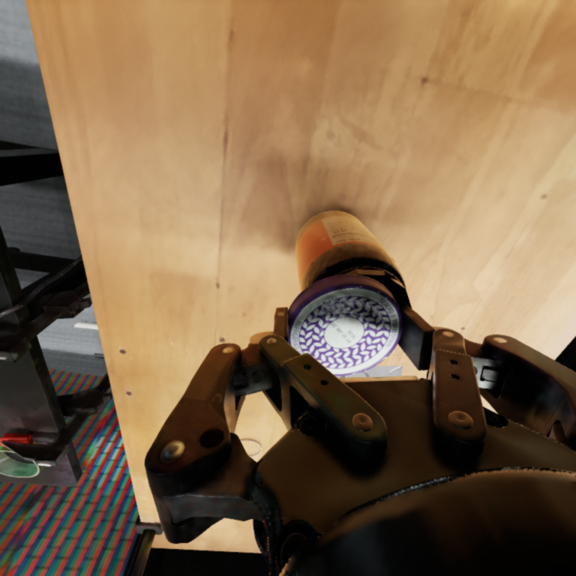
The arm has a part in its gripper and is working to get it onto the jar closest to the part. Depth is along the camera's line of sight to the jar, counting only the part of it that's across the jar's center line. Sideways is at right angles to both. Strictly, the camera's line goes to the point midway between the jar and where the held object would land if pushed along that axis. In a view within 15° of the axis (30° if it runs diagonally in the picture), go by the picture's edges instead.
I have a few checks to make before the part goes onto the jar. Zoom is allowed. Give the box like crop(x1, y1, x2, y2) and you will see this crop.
crop(180, 200, 410, 430)
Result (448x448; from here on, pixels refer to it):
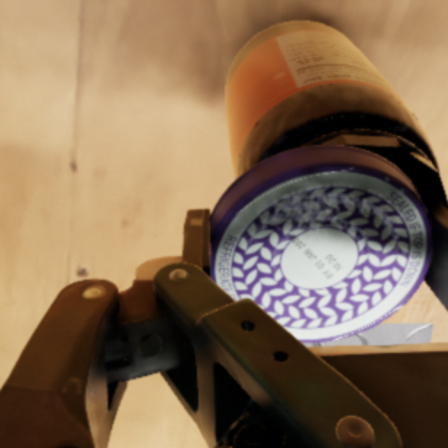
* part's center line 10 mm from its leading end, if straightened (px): (320, 263)
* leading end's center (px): (313, 242)
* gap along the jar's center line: 7 mm
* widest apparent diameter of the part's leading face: 223 px
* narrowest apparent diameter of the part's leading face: 174 px
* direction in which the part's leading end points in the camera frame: [-0.03, -0.49, 0.87]
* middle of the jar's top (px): (354, 228)
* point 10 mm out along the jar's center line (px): (362, 247)
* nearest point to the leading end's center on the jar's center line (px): (359, 241)

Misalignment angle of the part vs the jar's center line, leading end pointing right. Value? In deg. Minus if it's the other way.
-1.0
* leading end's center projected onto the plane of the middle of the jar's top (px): (309, 228)
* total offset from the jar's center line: 14 mm
